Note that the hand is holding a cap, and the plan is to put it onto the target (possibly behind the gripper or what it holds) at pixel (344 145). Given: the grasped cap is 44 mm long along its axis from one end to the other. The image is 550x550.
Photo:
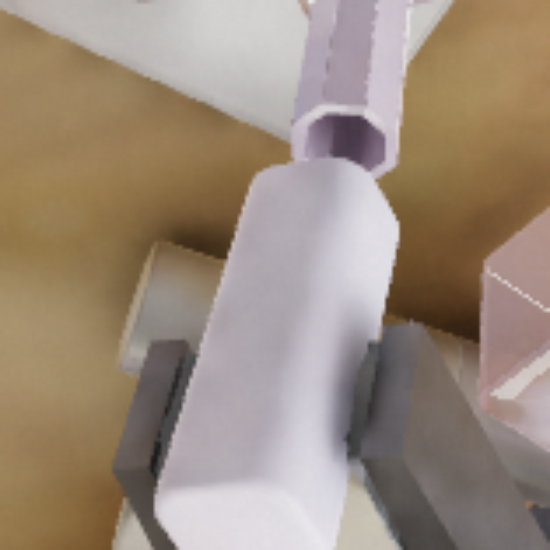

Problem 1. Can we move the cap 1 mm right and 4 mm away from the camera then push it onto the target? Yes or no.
No. Tilt the cap's rear end 5° right and 3° toward the camera, pivoting on its leading end. Then make that move, and guide it straight on.
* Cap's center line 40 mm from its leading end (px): (248, 508)
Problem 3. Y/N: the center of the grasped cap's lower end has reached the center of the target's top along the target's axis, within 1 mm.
No
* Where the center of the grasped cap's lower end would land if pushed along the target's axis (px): (337, 120)
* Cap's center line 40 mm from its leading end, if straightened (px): (283, 500)
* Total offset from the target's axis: 4 mm
